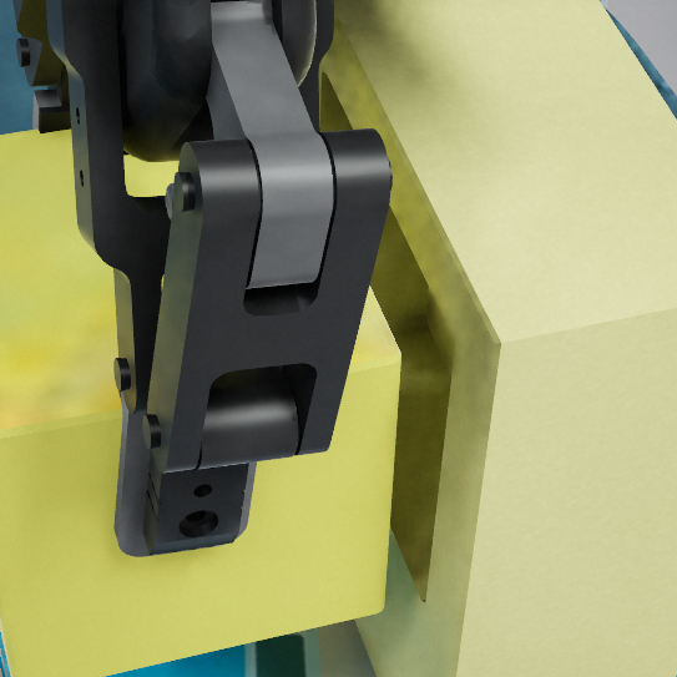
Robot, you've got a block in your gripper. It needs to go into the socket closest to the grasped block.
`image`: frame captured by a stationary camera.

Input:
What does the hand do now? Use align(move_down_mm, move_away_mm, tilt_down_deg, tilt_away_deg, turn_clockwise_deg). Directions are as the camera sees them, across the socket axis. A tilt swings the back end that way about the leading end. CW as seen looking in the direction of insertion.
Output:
align(-0.4, -0.2, -1, -1, 1)

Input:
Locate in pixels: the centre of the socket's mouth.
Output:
[374, 340]

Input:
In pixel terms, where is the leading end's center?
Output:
[338, 349]

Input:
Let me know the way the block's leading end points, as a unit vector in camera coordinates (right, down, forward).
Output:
[0.95, -0.21, 0.23]

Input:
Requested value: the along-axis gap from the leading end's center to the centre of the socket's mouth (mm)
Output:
7.1 mm

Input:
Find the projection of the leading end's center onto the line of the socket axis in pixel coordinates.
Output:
[338, 347]

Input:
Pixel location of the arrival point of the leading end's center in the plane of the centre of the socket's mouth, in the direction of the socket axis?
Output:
[374, 342]
